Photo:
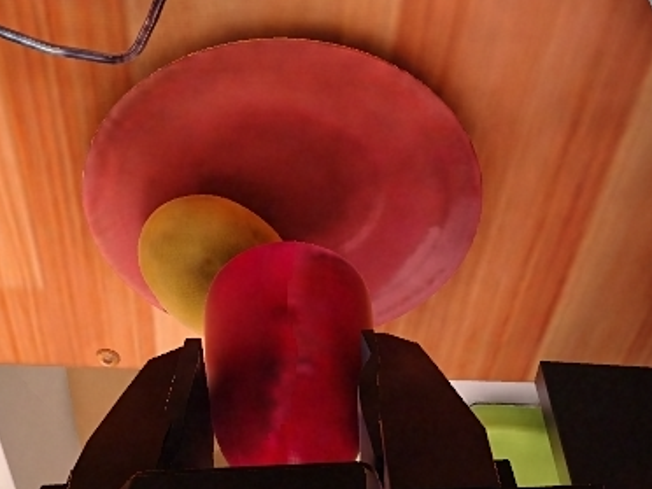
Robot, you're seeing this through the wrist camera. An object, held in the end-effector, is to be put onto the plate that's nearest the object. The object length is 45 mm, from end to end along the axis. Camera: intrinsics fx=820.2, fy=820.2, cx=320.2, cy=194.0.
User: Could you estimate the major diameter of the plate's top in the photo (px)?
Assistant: 346 px
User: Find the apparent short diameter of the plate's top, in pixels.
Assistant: 260 px
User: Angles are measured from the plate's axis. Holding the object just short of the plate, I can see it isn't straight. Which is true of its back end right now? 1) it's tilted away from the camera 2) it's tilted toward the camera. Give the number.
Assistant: 2
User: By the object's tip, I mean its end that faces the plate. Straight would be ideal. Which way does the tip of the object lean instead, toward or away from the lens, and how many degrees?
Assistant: Away from the lens, 2°
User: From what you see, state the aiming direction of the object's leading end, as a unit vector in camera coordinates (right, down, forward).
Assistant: [-0.03, -0.63, 0.77]
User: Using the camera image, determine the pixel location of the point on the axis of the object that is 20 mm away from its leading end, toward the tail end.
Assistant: (292, 377)
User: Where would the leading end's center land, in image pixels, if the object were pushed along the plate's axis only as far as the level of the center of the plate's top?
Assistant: (294, 220)
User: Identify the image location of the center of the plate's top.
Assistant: (283, 208)
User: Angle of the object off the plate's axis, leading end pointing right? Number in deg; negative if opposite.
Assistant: -1
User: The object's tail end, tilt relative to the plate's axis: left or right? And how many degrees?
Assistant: right, 1°
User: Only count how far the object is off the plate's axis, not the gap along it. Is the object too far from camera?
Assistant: Yes
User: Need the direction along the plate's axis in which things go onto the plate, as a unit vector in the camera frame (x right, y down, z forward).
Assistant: [-0.01, -0.65, 0.76]
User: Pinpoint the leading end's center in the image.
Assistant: (292, 305)
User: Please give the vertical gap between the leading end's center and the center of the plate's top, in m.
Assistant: 0.028 m
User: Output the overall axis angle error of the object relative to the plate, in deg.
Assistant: 2°
